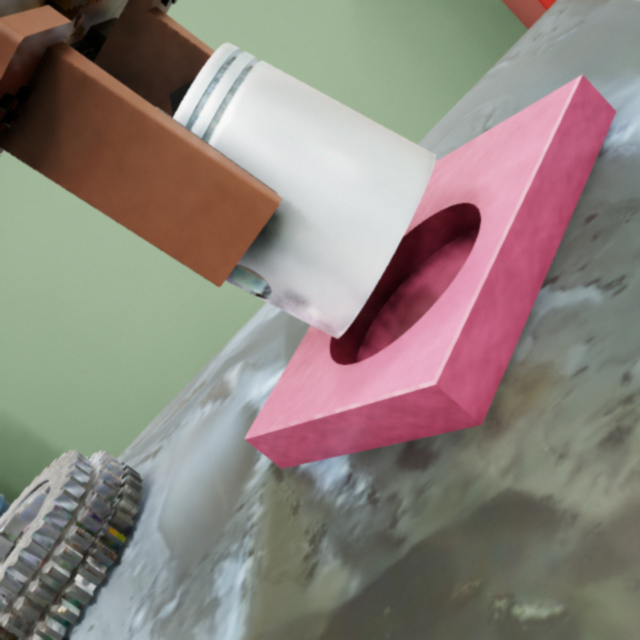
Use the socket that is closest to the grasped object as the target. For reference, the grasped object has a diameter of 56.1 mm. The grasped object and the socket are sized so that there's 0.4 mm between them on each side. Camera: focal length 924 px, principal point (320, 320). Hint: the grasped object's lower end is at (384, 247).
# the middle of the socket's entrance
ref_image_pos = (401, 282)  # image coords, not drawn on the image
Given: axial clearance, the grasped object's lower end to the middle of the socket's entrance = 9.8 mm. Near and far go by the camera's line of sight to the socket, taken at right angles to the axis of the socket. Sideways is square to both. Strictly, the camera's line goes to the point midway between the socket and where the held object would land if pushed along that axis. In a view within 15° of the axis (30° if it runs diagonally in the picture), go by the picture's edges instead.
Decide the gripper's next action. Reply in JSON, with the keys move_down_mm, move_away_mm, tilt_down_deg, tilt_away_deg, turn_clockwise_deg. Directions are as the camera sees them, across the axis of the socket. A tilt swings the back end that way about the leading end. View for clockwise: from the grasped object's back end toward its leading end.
{"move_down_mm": 3.8, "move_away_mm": -2.1, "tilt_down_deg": -14, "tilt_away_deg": -11, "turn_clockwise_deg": 0}
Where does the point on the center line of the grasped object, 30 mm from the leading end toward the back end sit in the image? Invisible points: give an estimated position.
(286, 194)
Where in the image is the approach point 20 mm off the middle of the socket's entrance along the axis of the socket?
(349, 234)
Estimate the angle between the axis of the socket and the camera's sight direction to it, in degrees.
71°
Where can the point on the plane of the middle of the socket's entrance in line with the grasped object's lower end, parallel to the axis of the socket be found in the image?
(409, 270)
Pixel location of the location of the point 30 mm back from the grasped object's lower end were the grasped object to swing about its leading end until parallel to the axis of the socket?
(303, 173)
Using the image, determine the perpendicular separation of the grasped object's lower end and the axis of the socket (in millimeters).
4.4 mm
